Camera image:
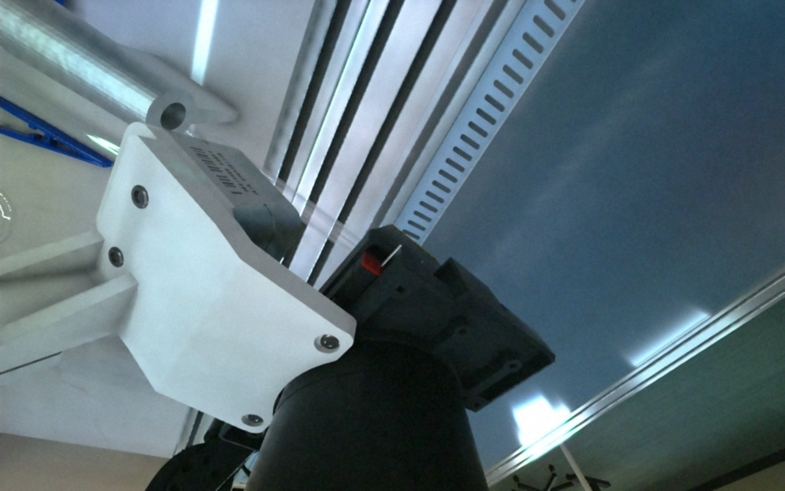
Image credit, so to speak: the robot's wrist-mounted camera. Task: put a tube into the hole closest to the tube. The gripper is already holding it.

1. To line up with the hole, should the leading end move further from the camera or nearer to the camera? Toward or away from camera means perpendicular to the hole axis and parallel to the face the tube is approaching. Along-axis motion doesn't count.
Further

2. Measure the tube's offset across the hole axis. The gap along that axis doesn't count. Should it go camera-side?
No.

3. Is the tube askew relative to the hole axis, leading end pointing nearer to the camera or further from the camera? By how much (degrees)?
0 degrees

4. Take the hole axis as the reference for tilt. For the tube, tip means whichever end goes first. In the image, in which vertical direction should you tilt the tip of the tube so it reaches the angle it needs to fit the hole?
Down
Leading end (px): [210, 144]
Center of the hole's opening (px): [173, 116]
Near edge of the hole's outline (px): [163, 110]
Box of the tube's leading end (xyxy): [200, 133, 219, 154]
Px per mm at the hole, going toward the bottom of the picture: 1.9
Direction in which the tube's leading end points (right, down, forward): [-0.76, -0.56, -0.31]
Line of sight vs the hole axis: 61 degrees
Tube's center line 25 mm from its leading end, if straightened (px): [255, 173]
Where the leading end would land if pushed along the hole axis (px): [168, 118]
